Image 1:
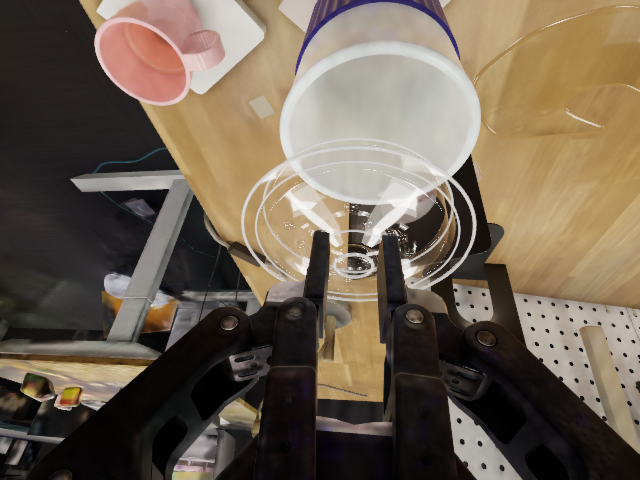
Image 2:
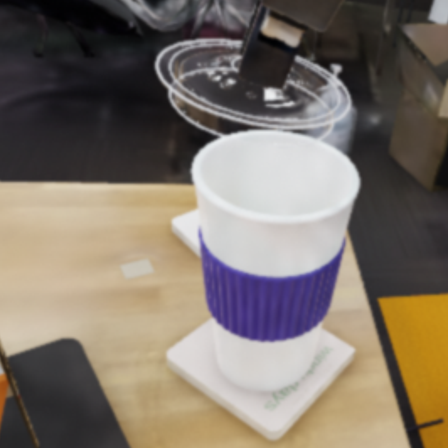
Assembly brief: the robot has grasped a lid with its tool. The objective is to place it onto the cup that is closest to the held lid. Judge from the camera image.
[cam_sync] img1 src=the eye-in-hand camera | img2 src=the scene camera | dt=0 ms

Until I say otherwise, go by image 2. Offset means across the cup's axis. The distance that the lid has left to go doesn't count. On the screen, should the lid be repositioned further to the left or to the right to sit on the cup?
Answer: It should be repositioned further to the right.

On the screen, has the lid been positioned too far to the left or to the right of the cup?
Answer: It has been positioned too far to the left.

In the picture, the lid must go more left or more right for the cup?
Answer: More right

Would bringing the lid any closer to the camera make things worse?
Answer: No

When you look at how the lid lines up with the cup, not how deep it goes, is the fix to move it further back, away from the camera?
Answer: No

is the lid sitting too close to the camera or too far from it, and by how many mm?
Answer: too far from the camera, 8.1 mm

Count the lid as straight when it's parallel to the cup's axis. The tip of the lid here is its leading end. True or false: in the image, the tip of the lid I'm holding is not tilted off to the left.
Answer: False

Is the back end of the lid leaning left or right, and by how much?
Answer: Right, 5°
